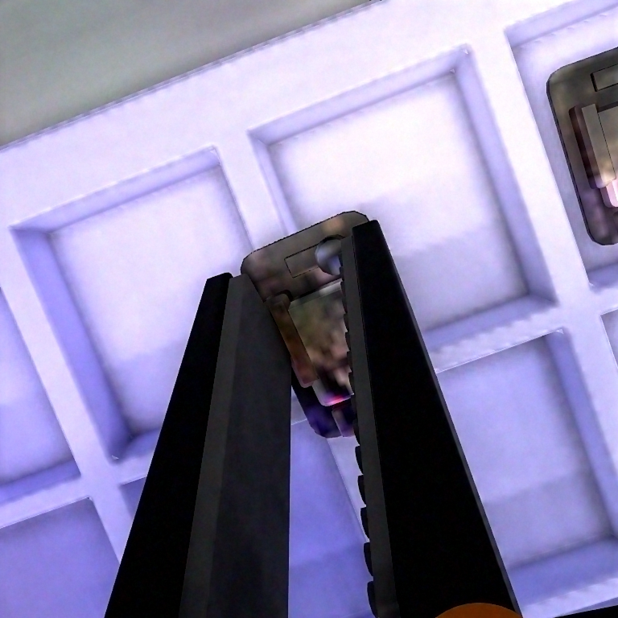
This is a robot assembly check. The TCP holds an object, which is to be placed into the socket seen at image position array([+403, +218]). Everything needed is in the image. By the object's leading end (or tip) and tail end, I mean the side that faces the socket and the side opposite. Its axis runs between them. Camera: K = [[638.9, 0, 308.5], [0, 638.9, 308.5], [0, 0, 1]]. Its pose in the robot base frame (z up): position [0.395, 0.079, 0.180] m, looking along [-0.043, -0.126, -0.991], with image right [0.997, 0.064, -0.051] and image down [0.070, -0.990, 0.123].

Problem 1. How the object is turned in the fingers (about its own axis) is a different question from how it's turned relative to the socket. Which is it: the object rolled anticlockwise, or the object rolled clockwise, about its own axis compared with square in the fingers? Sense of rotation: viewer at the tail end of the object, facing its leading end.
Anticlockwise

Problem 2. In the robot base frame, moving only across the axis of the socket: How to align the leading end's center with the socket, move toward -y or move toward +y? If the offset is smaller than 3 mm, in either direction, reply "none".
+y

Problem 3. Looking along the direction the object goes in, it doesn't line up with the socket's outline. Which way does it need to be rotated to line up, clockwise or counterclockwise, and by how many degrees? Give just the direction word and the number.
clockwise 3

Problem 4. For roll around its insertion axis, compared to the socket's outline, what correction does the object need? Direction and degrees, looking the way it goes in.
Clockwise 3°

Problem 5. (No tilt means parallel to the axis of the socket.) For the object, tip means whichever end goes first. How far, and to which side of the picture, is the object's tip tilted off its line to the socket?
4° to the right

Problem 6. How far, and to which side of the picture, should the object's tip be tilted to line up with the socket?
4° to the left

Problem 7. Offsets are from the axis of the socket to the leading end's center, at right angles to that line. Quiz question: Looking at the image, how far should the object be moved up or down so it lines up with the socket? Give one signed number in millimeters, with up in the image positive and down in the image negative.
+20.7 mm

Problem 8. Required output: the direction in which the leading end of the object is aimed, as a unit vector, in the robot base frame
[0.06, 0.12, -0.99]

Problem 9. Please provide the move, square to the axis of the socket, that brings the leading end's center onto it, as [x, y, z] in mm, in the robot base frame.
[11.3, 21.5, 0.0]

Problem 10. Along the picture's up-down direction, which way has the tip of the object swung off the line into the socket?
Upward

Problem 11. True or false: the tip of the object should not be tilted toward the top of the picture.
True

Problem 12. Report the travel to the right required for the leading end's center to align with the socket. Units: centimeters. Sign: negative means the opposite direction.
1.27

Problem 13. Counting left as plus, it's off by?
12.7 mm
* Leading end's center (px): (340, 328)
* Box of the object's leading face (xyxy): [234, 202, 445, 441]
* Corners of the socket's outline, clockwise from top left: (246, 131), (469, 41), (559, 304), (342, 382)
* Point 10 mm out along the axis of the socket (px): (408, 217)
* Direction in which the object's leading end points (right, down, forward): [0.12, -0.24, 0.96]
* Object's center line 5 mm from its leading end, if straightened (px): (340, 332)
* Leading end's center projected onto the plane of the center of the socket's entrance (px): (340, 318)
